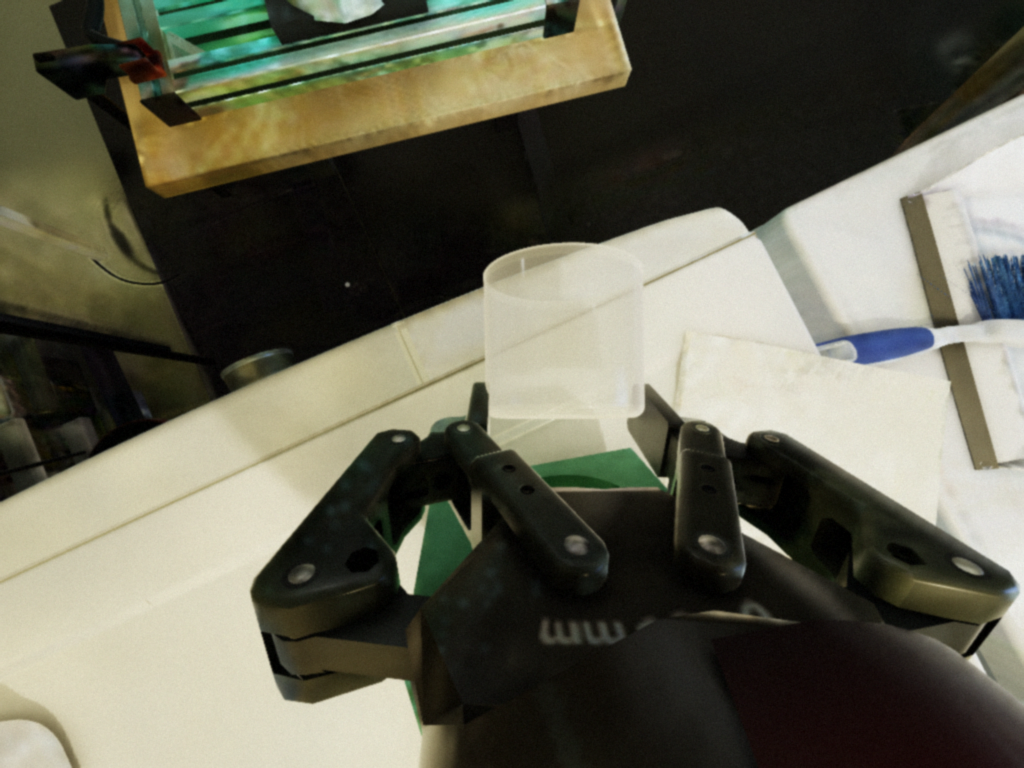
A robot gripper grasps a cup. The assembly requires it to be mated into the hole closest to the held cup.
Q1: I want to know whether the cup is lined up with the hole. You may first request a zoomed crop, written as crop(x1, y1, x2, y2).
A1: crop(290, 200, 830, 740)
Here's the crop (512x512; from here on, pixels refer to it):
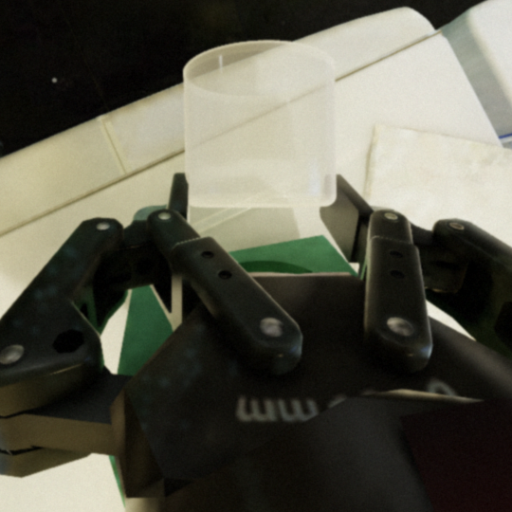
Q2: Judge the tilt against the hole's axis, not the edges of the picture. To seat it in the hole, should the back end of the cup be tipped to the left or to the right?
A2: left
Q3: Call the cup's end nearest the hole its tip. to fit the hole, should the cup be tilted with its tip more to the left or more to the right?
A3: right
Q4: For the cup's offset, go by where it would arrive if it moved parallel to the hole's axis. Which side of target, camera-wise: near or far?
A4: Far.
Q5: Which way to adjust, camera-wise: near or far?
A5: Near.
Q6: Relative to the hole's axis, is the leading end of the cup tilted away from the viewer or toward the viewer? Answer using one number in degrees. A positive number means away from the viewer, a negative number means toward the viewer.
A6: -24
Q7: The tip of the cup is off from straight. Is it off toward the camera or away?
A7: toward
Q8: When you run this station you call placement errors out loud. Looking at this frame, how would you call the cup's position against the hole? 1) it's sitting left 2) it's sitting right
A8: 2
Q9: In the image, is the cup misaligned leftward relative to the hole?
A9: No
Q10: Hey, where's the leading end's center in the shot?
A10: (259, 206)
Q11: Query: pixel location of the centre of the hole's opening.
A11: (253, 304)
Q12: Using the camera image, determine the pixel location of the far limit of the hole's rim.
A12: (249, 261)
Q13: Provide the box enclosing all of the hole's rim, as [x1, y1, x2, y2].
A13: [171, 260, 340, 371]
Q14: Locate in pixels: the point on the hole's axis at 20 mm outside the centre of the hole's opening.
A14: (247, 261)
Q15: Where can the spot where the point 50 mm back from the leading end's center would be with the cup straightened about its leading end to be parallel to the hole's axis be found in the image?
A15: (245, 86)
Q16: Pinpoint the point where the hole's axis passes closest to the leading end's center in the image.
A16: (243, 226)
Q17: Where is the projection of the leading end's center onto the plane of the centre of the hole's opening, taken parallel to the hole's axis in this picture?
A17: (267, 278)
